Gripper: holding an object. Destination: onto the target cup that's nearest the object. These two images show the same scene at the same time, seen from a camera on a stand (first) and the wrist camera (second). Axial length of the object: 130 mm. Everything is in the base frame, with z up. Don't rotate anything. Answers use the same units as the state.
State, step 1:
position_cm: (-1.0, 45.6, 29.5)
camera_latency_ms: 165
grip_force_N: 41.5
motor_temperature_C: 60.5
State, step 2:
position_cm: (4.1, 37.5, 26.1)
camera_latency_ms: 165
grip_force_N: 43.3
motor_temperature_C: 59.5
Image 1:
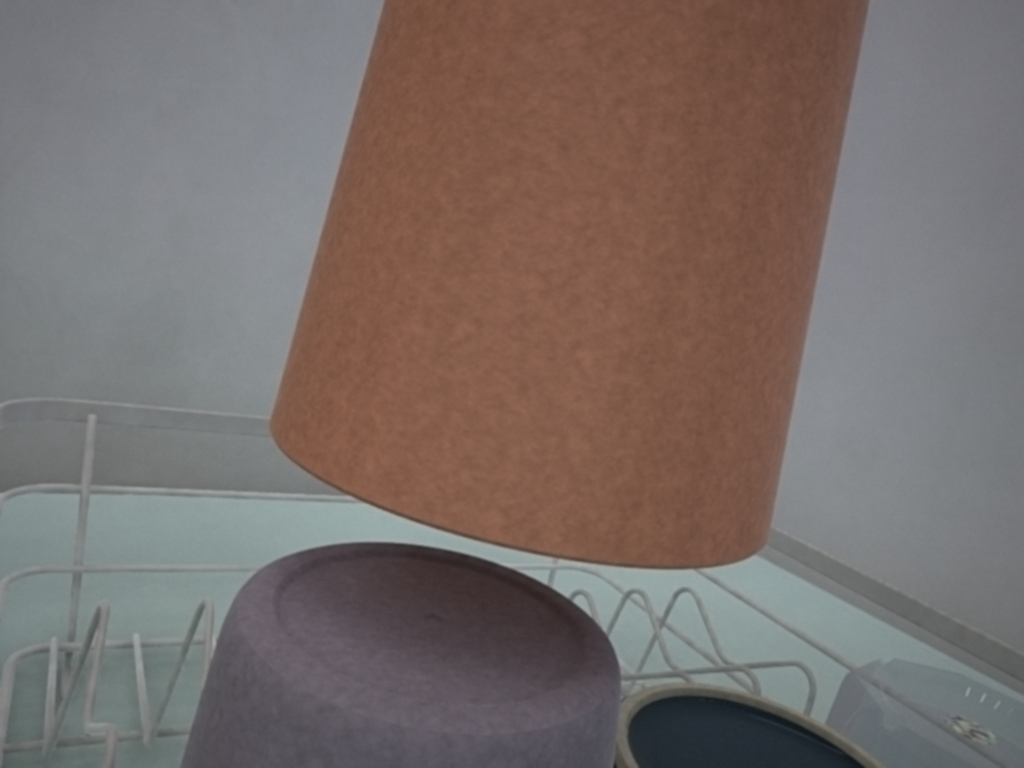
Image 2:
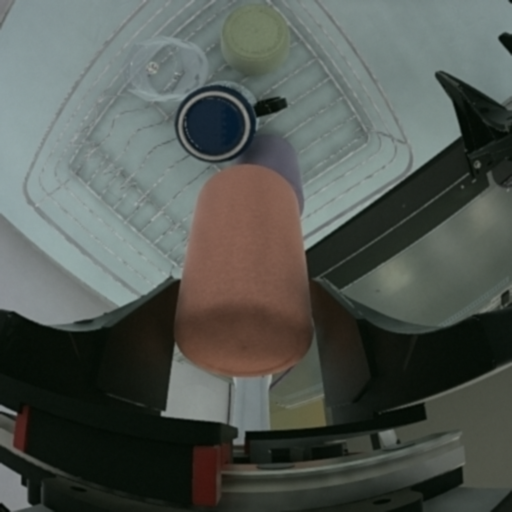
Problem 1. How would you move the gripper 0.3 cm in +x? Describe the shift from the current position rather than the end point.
(0.3, 0.0, 0.0)
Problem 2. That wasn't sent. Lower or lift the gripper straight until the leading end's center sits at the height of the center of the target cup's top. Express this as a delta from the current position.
(0.0, 0.0, -2.1)
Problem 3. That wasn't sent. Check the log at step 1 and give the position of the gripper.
(-1.0, 45.6, 29.5)
